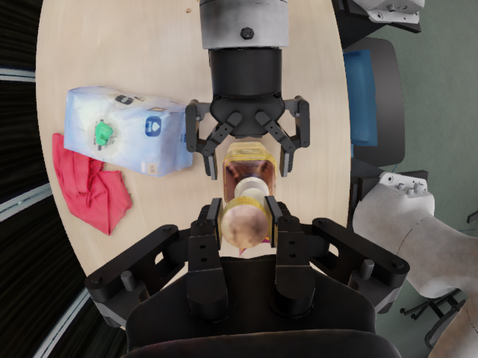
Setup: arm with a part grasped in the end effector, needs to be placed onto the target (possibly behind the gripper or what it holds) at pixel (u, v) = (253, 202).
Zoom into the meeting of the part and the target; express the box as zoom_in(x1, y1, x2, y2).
zoom_in(210, 160, 310, 260)
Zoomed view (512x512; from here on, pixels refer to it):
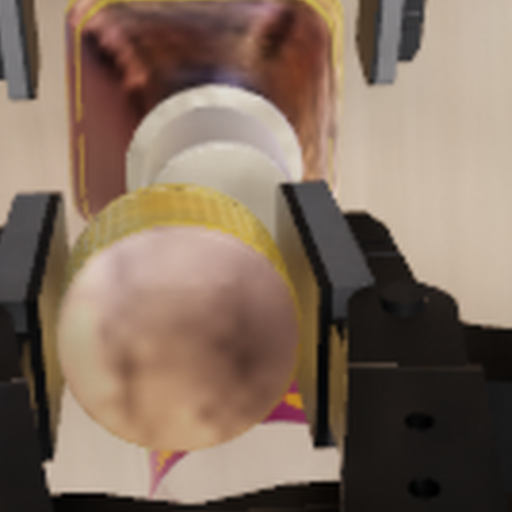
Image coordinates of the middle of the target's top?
(221, 217)
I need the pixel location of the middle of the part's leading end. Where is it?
(175, 291)
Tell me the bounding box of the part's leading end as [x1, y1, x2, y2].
[64, 183, 285, 393]
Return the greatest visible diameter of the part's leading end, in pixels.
222 px
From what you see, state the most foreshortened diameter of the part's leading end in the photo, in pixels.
210 px
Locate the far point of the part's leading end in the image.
(185, 393)
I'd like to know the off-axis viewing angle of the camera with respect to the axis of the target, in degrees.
22°
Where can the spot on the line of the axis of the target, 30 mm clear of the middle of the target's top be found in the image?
(234, 299)
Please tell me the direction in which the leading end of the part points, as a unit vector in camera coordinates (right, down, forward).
[0.00, -0.12, 0.99]
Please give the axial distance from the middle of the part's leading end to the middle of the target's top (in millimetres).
21.0 mm
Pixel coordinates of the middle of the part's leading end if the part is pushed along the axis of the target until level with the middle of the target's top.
(172, 234)
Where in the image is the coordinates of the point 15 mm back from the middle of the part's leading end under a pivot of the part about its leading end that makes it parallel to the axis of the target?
(177, 340)
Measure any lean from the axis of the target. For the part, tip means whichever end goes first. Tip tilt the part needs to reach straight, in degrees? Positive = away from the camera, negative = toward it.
-9°
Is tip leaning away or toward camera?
away
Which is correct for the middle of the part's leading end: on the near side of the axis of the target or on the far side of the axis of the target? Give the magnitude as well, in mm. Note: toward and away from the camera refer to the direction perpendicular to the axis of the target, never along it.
far side, 2.2 mm
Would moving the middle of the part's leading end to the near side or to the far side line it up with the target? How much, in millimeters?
near side, 2.2 mm
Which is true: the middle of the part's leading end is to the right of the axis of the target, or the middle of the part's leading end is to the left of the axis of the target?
left
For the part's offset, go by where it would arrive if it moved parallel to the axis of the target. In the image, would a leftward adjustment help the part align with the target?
No
